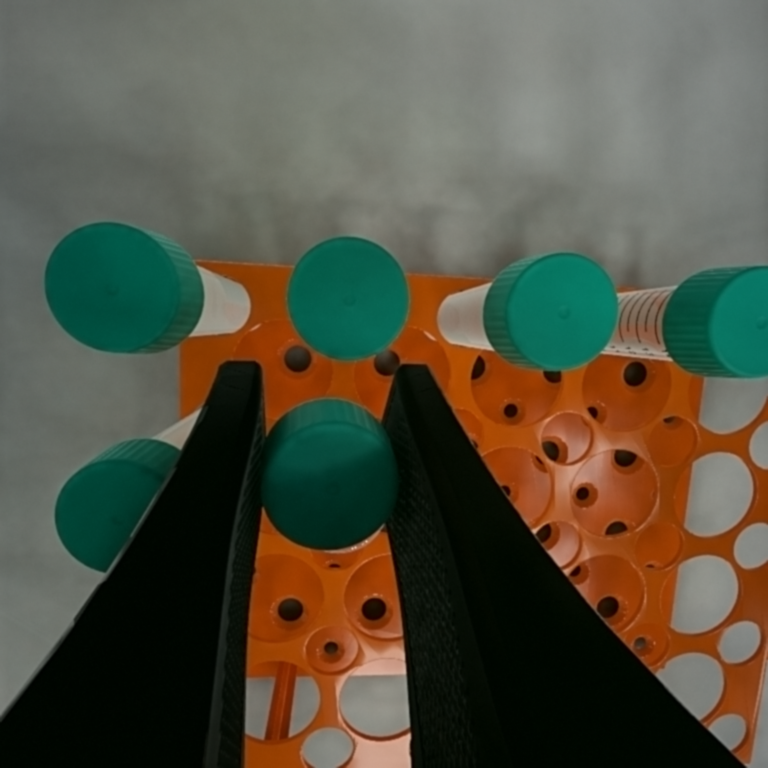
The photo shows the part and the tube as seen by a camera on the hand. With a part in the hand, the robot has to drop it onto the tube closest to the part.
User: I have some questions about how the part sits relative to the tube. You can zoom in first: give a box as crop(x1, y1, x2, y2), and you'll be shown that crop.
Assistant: crop(170, 230, 470, 530)
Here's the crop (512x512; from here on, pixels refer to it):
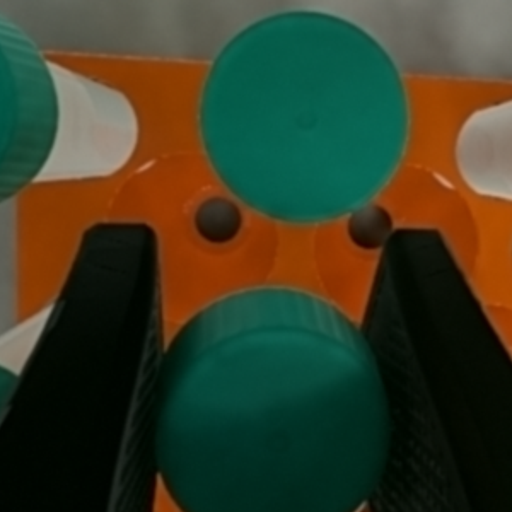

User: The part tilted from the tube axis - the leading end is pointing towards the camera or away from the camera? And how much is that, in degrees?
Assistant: 4 degrees towards

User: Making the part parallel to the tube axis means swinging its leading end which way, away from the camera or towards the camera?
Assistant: Away

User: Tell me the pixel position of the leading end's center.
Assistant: [269, 393]

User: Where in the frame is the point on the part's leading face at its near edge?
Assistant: [274, 285]

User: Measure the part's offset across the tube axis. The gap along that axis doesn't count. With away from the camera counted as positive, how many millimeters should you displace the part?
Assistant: 9 mm

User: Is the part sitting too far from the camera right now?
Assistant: No

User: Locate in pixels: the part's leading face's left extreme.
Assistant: [154, 393]

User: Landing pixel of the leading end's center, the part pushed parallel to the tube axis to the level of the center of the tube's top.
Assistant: [269, 388]

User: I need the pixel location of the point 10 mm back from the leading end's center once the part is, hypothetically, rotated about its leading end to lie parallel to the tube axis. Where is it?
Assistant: [265, 427]

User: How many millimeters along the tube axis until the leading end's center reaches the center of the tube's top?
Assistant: 2 mm

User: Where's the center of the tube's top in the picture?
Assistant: [290, 473]

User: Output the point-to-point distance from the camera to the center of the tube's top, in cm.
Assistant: 8.1 cm

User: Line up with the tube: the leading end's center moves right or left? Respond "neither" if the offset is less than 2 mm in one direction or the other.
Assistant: Right

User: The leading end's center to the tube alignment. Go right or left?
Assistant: Right

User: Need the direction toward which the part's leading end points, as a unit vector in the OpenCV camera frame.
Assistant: [-0.18, -0.20, 0.96]

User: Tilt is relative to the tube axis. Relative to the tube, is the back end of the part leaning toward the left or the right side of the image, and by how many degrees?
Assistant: Toward the right side, 5 degrees
